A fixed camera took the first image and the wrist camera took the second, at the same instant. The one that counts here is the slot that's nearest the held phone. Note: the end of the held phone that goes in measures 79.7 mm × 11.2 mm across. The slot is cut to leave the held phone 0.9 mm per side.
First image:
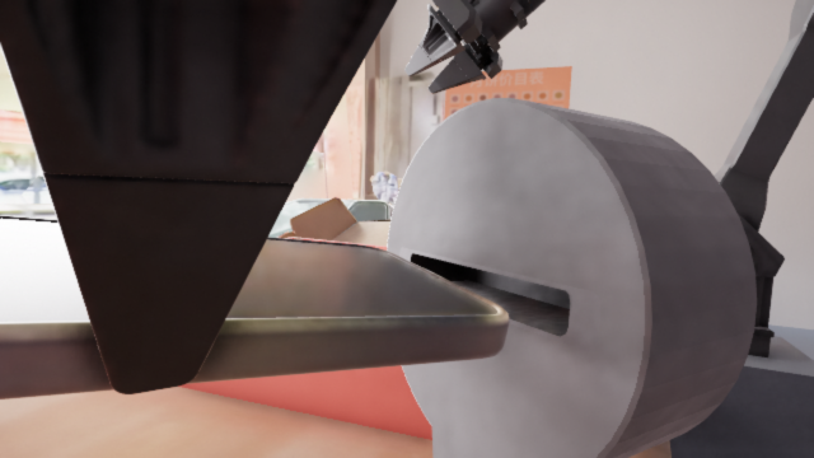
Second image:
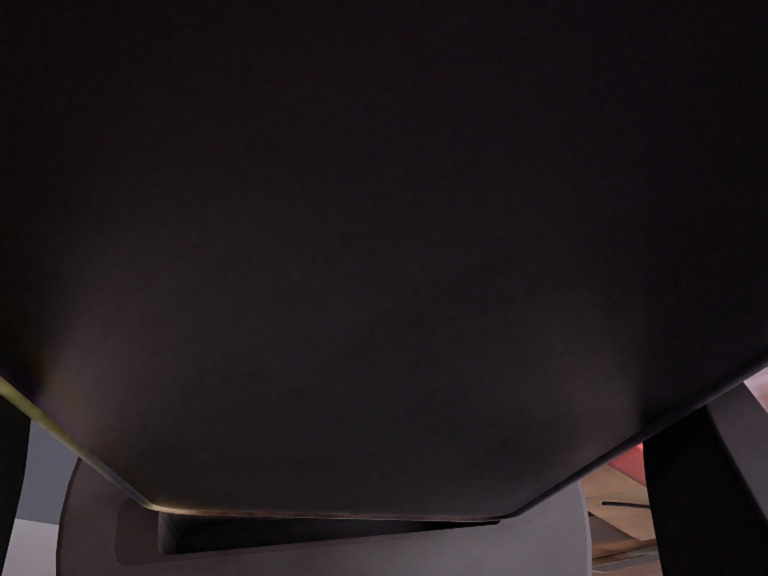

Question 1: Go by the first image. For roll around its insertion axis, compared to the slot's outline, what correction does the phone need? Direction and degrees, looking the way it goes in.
Counterclockwise 6.6°
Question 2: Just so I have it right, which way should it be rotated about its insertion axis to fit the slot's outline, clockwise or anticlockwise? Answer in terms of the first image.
Anticlockwise
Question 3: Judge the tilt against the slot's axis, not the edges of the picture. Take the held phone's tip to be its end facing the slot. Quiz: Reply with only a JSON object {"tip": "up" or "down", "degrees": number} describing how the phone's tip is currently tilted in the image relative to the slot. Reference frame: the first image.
{"tip": "down", "degrees": 4.9}
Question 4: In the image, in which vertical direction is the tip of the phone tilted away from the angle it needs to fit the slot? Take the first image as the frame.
Down
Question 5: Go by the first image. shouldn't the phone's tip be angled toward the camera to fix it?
yes
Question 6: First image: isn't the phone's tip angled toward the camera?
no
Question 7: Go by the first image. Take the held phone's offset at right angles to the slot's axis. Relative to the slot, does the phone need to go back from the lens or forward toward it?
Back from the lens, 1 mm.
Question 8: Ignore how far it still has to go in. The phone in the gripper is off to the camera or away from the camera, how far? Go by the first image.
To the camera, 1 mm.
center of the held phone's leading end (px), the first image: (435, 289)
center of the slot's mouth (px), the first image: (472, 286)
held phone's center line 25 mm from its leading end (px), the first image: (367, 287)
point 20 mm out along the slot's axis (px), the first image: (423, 290)
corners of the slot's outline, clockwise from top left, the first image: (410, 252), (570, 292), (567, 339), (409, 283)
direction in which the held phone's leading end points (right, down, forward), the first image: [0.83, 0.09, 0.55]
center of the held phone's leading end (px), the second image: (335, 494)
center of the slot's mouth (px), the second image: (334, 511)
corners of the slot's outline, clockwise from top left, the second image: (159, 499), (493, 471), (503, 523), (156, 556)
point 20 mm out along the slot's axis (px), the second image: (338, 487)
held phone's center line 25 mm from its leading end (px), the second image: (338, 471)
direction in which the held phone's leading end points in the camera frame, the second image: [-0.08, 0.43, 0.90]
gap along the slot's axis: 16 mm
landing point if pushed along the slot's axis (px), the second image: (332, 512)
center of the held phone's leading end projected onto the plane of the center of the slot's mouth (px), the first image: (473, 286)
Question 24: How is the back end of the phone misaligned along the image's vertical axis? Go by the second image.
Tilted down
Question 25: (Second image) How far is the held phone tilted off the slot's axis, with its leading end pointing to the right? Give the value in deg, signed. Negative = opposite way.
1.1
